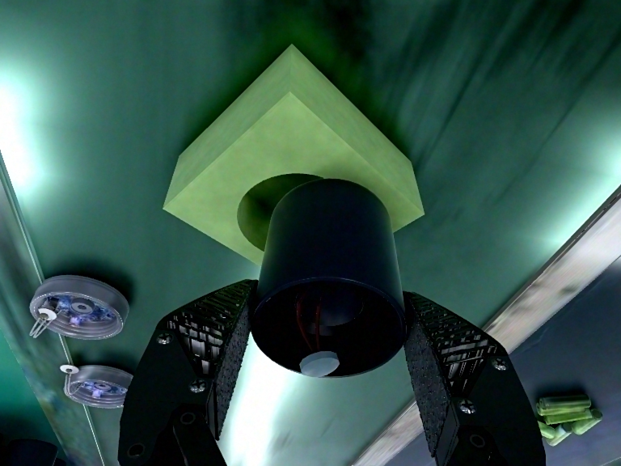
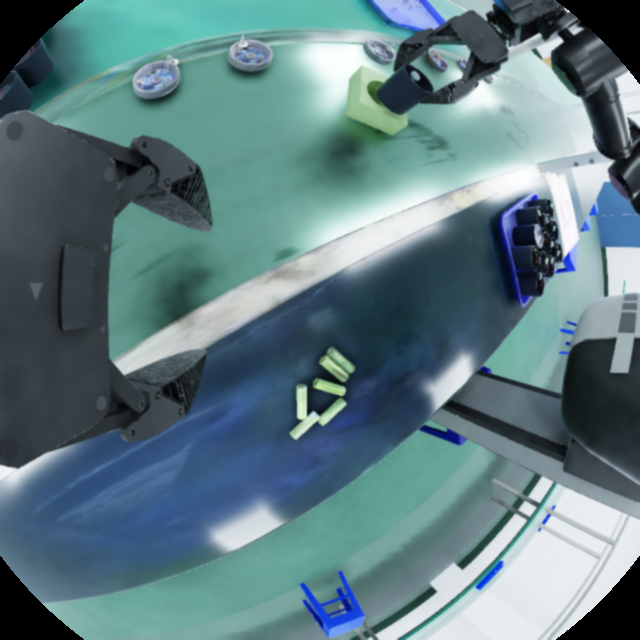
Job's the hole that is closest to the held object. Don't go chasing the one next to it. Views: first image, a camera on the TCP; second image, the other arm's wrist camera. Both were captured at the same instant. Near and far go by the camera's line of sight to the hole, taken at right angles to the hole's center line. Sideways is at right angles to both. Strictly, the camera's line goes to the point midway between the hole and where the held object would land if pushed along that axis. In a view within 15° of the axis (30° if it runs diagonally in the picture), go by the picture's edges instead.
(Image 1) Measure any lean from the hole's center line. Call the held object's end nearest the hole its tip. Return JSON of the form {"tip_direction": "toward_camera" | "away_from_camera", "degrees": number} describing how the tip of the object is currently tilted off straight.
{"tip_direction": "away_from_camera", "degrees": 8}

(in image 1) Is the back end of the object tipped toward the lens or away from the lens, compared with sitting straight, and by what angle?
Toward the lens, 8°

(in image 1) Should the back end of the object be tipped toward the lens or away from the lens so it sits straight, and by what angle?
Away from the lens, 8°

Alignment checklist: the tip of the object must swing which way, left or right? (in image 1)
left

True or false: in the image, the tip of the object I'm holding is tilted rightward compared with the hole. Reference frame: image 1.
True

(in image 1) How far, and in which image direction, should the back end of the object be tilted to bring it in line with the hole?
3° to the right

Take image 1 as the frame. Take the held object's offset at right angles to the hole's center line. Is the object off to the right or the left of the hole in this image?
The right
